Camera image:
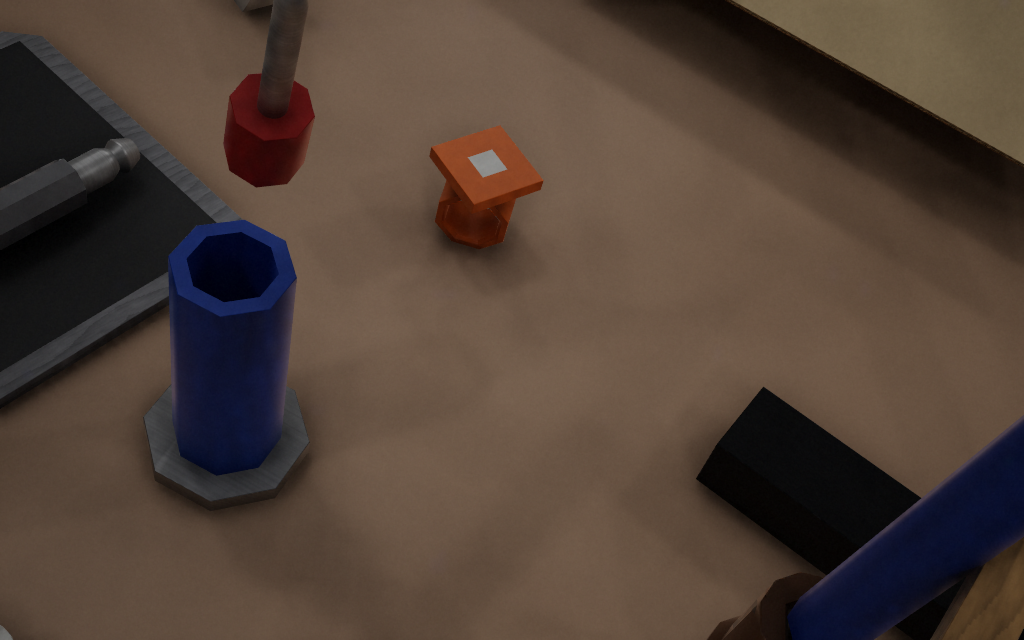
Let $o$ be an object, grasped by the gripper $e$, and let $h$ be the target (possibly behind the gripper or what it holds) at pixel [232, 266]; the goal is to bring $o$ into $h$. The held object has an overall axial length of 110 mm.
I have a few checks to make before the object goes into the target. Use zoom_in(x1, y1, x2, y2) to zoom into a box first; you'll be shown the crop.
zoom_in(0, 0, 510, 510)
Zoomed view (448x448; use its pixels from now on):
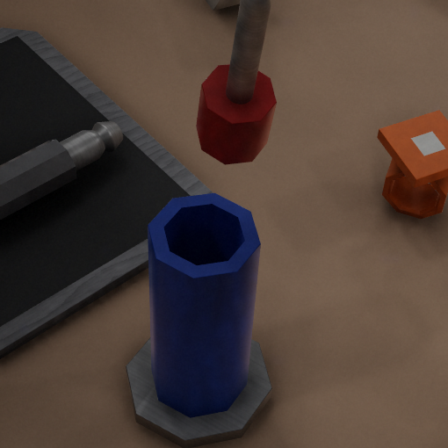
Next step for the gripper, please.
Swing the object's tail end 3.4° left and 12.1° away from the camera, pivoting on its leading end. Shift the object 6.2 mm left and 10.6 mm toward the camera. Then push it straight in.
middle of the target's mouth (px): (204, 234)
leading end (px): (231, 135)
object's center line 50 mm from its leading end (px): (251, 24)
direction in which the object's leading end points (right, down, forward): [-0.26, 0.41, 0.87]
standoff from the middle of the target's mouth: 30.5 mm
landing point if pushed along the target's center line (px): (227, 207)
